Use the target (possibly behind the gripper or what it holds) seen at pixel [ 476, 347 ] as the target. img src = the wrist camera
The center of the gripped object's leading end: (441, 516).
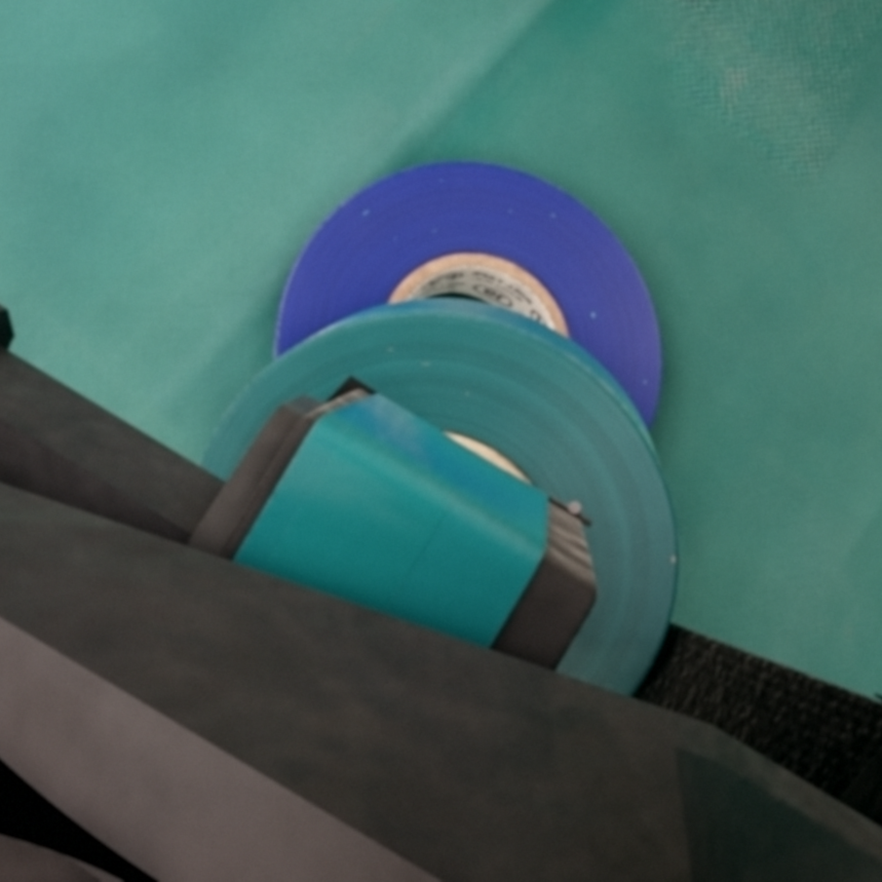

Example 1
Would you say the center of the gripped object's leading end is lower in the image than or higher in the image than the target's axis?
lower

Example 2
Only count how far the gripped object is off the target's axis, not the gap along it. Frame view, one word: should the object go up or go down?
up

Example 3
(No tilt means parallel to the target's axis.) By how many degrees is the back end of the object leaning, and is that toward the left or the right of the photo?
17°, toward the left.

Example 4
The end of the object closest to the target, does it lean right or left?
It leans right.

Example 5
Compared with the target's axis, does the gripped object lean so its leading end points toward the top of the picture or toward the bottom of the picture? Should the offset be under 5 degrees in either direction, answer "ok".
up
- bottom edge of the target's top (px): (477, 550)
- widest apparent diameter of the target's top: 396 px
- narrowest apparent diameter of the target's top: 377 px
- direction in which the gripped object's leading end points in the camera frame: [0.12, -0.19, 0.97]
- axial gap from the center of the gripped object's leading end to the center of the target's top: 21.7 mm
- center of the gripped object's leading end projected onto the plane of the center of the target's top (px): (419, 522)
